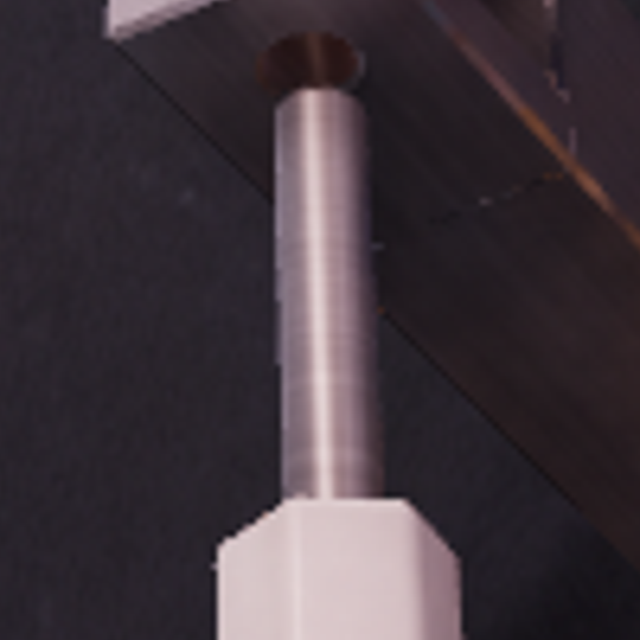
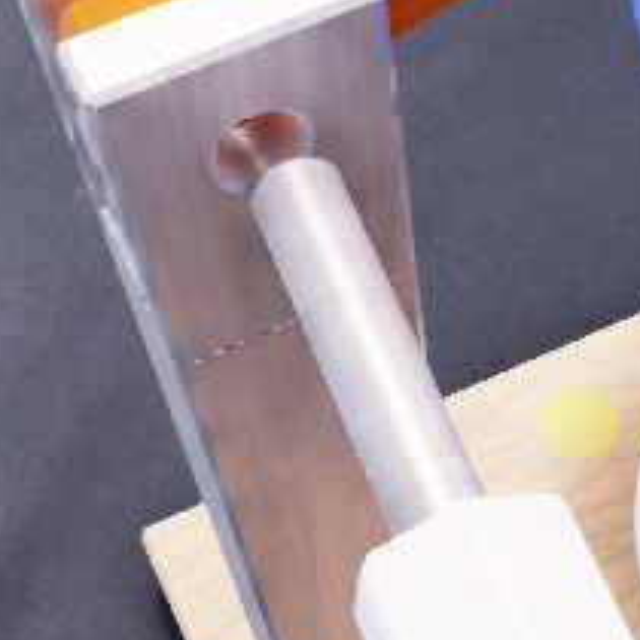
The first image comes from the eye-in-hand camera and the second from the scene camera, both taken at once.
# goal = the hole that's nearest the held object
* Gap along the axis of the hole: 3 mm
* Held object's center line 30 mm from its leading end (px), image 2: [467, 576]
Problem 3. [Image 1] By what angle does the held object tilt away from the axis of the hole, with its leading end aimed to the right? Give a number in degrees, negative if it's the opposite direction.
1
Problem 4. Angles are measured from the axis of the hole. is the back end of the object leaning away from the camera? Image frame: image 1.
yes
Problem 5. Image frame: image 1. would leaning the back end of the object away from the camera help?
no
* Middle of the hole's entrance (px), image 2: [262, 150]
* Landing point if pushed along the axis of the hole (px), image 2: [271, 144]
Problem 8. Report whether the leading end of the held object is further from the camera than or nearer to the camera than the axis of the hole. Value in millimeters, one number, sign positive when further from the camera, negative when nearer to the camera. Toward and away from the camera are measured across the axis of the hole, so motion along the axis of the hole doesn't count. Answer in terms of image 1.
-1
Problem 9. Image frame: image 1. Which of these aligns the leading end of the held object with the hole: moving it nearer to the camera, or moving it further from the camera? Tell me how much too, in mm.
Further, 1 mm
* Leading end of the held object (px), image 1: [319, 102]
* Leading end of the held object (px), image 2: [290, 179]
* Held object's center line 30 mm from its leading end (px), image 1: [337, 578]
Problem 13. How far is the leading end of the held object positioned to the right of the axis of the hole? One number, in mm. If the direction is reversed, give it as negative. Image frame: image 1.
1
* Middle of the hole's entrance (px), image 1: [309, 66]
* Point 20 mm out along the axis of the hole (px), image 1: [322, 346]
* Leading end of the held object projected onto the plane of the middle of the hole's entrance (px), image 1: [317, 60]
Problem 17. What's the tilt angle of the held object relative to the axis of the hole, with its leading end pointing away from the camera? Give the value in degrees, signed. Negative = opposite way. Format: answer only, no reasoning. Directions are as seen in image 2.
-4
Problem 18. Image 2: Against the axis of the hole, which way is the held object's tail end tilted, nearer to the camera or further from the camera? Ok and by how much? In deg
Further, 4 deg
